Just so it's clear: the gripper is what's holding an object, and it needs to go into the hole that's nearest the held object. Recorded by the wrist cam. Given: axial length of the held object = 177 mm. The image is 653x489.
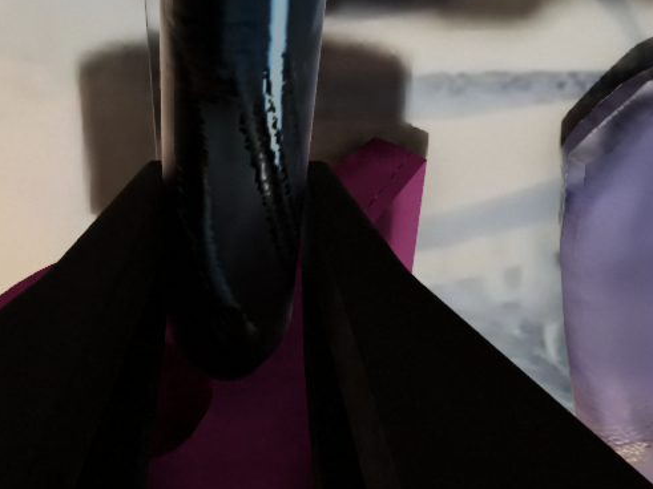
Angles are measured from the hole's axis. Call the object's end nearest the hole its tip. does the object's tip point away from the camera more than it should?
yes
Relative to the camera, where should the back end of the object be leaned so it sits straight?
Away from the camera
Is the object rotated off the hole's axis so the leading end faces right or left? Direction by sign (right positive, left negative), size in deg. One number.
-1
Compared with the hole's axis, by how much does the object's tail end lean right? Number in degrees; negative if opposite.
+1
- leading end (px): (226, 337)
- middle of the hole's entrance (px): (146, 395)
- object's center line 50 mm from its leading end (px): (233, 42)
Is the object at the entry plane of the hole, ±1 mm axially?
no
